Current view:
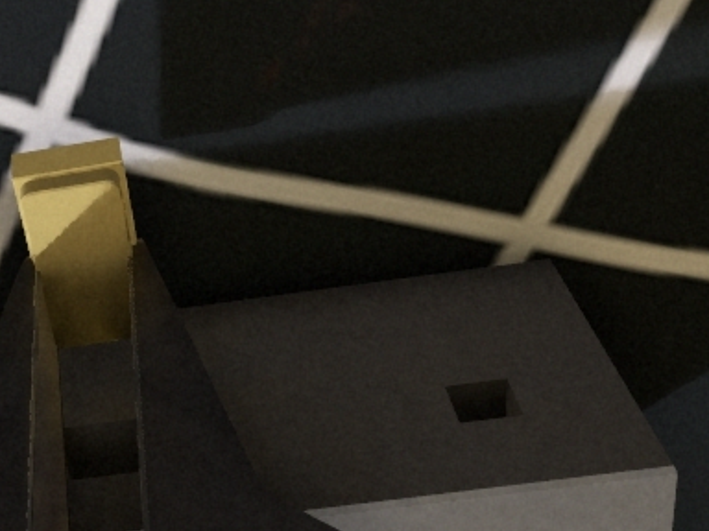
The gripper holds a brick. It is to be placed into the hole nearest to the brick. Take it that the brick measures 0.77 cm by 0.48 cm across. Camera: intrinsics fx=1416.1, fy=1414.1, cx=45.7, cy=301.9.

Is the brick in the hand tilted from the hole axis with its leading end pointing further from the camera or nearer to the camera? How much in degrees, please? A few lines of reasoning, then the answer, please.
Leading end at (99, 326)
10 mm back along its center line: (78, 225)
If it were straight, that would be at (80, 213)
The difference has a component of 10.2 px nearer to the camera
At about 6.56 px/mm, that's 10.2 / 6.56 = 1.6 mm
Its tail end leans asin(1.6 / 10) = 9° that way, so its leading end points further from the camera
Answer: Further, 9°
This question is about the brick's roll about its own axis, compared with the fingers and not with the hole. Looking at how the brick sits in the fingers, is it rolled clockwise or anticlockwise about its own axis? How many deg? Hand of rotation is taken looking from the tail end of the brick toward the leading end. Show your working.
Across its leading end, its midline runs from (50, 334) to (149, 318)
Square in the fingers, that would run from (50, 333) to (149, 319)
So it's rolled about 2° anticlockwise
Answer: Anticlockwise, 2°
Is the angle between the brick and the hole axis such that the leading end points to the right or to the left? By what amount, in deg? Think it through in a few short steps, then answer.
Leading end at (99, 326)
10 mm back along its center line: (78, 225)
If it were straight, that would be at (80, 213)
The difference has a component of 3.8 px to the left
At about 13.79 px/mm, that's 3.8 / 13.79 = 0.3 mm
Its tail end leans asin(0.3 / 10) = 2° that way, so its leading end points to the right
Answer: Right, 2°
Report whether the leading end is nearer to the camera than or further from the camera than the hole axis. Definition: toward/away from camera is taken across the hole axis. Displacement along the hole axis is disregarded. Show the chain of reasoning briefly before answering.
Leading end at (99, 326), hole at (121, 446)
Gap along the axis ≈ 9.3 mm
Pushed straight in, it lands at (116, 422)
Its miss has a component of 24.8 px further from the camera
Scale that way ≈ 7.68 px/mm
Offset = 24.8 / 7.68 = 3.2 mm
Answer: Further
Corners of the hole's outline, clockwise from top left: (60, 428), (180, 412), (187, 465), (60, 481)
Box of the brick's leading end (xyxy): [49, 299, 149, 353]
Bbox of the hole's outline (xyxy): [60, 412, 187, 481]
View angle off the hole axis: 52°
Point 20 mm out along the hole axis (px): (84, 225)
